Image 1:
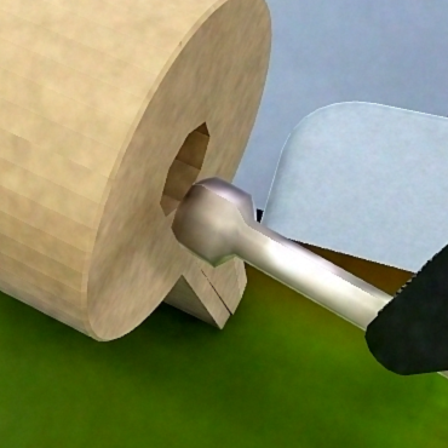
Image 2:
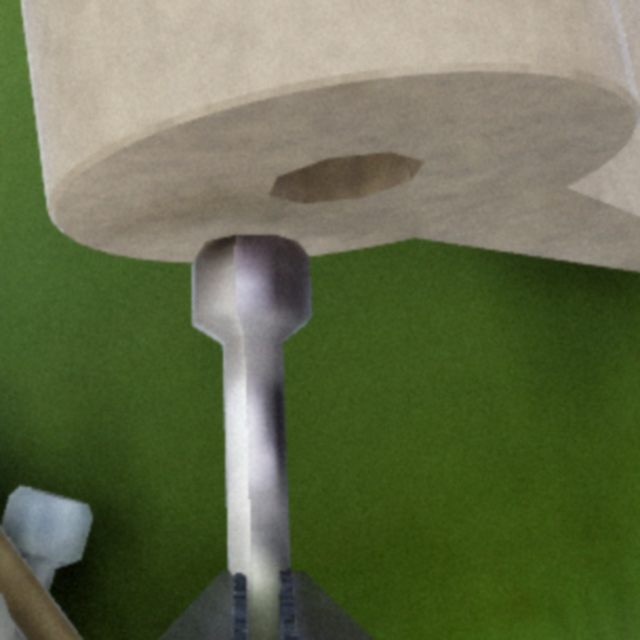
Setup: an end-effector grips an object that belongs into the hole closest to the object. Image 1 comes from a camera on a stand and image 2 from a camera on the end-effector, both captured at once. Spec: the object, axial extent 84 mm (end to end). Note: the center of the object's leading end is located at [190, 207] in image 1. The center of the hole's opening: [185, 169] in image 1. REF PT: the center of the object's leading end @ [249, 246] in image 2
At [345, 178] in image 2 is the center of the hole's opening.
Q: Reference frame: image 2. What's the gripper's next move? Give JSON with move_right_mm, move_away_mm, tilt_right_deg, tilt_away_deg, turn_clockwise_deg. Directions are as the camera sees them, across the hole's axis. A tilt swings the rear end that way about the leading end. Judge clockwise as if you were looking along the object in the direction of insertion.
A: {"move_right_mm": 9.8, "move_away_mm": 2.5, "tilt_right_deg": 7, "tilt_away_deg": 0, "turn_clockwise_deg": 0}

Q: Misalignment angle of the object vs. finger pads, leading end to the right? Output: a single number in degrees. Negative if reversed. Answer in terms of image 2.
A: -2

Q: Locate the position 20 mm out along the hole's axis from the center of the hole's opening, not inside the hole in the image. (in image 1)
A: [310, 225]

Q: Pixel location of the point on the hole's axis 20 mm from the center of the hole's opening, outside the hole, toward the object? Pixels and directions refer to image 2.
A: [381, 386]

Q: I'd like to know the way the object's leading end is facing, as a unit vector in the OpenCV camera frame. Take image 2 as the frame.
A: [-0.03, -0.96, 0.27]

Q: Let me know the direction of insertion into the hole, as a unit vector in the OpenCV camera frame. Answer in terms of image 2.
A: [-0.15, -0.95, 0.27]

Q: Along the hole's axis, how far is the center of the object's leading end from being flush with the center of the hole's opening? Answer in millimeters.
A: 5.6 mm

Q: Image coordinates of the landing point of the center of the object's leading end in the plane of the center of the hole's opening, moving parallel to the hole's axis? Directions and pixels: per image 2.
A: [240, 188]

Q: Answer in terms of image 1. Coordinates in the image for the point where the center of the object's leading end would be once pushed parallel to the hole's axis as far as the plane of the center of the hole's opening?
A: [155, 191]

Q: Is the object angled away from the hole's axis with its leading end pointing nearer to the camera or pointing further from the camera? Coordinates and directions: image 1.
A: Further
